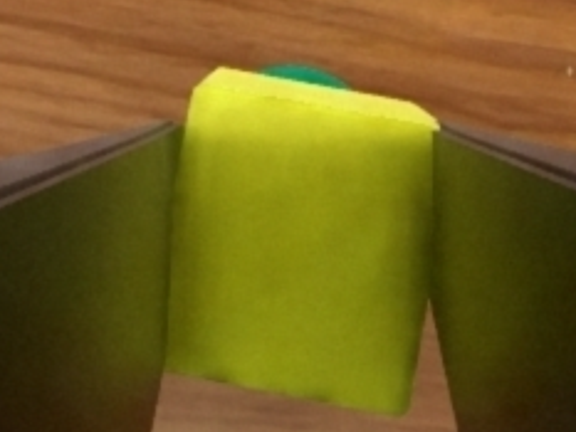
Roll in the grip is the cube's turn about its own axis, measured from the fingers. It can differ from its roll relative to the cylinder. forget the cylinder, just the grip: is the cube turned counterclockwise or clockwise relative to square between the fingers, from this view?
clockwise

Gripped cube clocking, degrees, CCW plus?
-11°

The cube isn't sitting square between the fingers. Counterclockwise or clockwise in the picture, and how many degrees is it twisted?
Clockwise, 11°

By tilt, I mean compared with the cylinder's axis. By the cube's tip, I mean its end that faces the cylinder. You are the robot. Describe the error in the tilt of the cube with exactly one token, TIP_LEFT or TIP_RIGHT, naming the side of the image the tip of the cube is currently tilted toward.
TIP_RIGHT

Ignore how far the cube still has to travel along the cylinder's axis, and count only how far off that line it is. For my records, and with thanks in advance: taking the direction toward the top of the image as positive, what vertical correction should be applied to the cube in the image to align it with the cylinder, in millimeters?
+4.6 mm

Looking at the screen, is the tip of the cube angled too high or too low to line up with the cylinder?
Too high

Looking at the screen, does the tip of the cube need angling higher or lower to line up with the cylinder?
Lower
